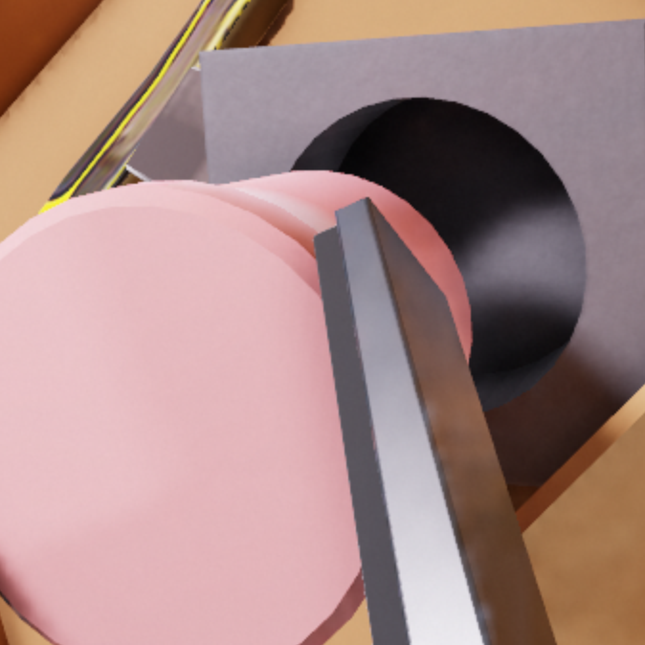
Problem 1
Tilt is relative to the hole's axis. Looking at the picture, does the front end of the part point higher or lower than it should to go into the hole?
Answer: lower
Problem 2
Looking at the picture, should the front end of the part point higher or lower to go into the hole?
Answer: higher
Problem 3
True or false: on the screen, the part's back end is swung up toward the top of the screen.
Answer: True
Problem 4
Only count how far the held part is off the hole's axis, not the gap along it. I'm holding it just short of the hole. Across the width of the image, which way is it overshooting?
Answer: To the left.
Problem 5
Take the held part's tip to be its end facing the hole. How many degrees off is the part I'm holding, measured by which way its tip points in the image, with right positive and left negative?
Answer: -6.4°
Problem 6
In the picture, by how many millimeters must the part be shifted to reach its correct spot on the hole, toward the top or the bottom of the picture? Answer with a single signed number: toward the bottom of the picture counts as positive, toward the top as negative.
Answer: -11.6 mm
